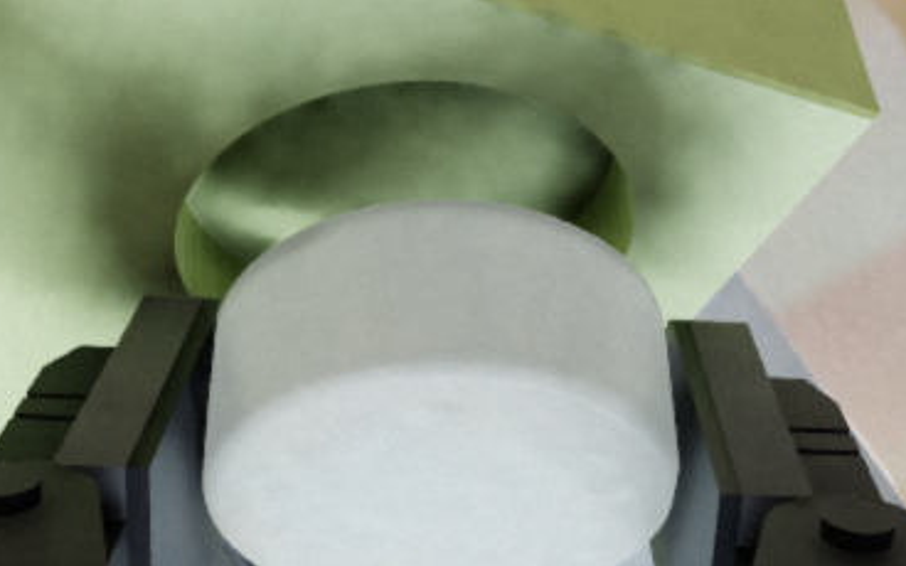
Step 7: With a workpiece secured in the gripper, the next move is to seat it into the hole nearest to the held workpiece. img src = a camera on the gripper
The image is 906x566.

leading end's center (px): (440, 342)
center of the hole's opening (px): (407, 244)
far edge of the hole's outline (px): (423, 375)
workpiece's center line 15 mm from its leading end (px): (442, 488)
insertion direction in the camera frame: [-0.12, -0.80, 0.58]
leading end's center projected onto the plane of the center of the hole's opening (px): (431, 268)
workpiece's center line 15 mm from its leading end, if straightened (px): (457, 488)
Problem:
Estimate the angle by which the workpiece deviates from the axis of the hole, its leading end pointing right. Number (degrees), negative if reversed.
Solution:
5
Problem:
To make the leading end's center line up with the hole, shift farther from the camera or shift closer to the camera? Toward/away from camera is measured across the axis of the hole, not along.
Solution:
closer
